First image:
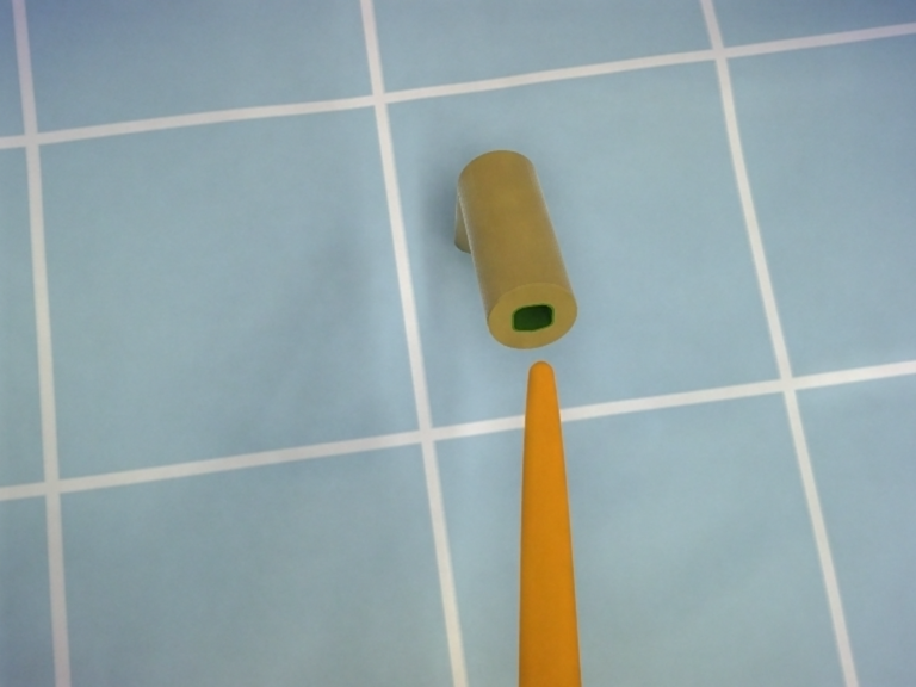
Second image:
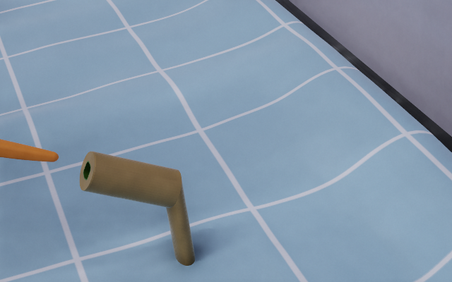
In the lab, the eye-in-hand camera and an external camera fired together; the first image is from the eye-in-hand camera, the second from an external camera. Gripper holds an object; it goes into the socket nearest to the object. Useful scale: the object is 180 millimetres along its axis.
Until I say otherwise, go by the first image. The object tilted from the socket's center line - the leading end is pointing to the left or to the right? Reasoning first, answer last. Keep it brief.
Leading end at (540, 362)
50 mm back along its center line: (548, 664)
If it were straight, that would be at (614, 644)
The difference has a component of 69.8 px to the left
At about 7.47 px/mm, that's 69.8 / 7.47 = 9.3 mm
Its back end leans asin(9.3 / 50) = 11° that way, so its leading end points to the right
Answer: Right

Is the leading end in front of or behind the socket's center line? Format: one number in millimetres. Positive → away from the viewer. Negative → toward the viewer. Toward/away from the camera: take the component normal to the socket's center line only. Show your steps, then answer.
The first image: leading end at (540, 362), socket at (533, 318)
The second image: leading end at (58, 157), socket at (86, 170)
Let g be the gap along the axis, d the offset away from the first image's camera, and s the offset to the right in the first image
s ≈ -0.6 mm
In the first image it looks 7.4 mm out along the axis: 0.74 g + 0.67 d = 7.4
In the second image it looks -2.7 mm across the axis (down is positive): 0.97 d + 0.24 s = -2.7
Solving: g = 12.4 mm, d = -2.6 mm
Answer: -2.6

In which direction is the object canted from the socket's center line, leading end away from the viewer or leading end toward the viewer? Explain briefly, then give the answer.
If it were straight, the object would be seen about 50° from end-on
It's seen about 55° from end-on
Its back end leans 55 - 50 = 5° away from the viewer, so its leading end points toward the viewer
Answer: Toward

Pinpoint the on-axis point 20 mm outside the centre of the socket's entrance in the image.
(556, 406)

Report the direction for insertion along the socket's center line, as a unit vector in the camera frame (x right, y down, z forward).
[-0.14, -0.73, 0.67]

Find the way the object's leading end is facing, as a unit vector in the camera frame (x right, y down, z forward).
[0.03, -0.81, 0.58]

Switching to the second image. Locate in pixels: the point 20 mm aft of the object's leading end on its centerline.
(7, 148)

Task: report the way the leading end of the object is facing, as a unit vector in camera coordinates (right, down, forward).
[0.95, 0.18, 0.25]

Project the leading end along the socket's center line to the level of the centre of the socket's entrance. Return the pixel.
(88, 164)

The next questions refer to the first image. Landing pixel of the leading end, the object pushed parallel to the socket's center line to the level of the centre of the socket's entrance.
(527, 309)

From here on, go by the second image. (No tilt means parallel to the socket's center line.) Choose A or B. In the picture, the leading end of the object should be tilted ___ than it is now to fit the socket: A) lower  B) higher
A

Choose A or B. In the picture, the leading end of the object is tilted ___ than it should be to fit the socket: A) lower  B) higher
B
